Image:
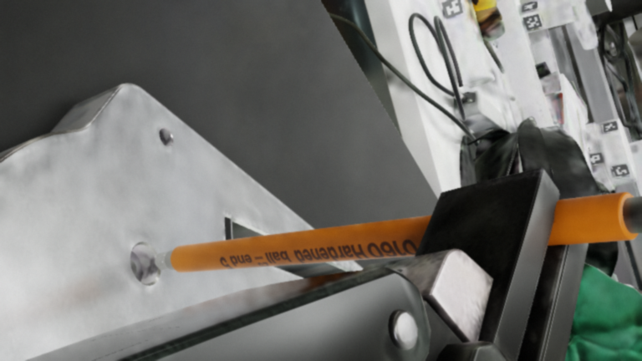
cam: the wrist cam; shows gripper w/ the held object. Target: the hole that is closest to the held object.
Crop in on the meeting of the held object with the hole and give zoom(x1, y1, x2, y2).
zoom(90, 200, 250, 360)
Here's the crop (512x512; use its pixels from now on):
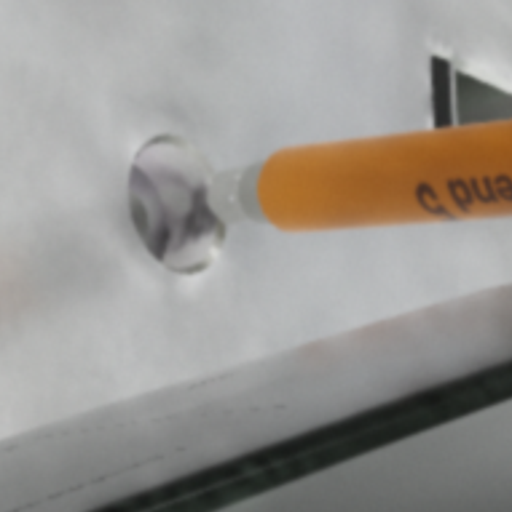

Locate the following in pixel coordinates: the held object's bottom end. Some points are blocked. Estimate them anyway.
[225, 196]

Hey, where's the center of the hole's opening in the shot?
[178, 203]

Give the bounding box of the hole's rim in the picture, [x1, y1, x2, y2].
[133, 141, 221, 267]

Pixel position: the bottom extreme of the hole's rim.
[196, 266]

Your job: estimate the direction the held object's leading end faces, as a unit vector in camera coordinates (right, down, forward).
[-0.68, 0.13, 0.72]

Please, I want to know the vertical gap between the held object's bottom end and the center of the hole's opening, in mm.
5 mm

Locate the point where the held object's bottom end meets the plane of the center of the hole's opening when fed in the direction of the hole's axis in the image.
[183, 208]

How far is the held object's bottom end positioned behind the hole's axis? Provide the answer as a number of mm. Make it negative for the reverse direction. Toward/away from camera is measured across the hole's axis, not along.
0

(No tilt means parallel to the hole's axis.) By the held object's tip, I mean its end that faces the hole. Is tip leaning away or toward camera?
away

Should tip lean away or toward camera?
toward

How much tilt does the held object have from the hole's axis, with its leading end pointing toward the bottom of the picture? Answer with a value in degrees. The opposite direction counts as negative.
-6

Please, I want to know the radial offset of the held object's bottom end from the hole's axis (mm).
1 mm
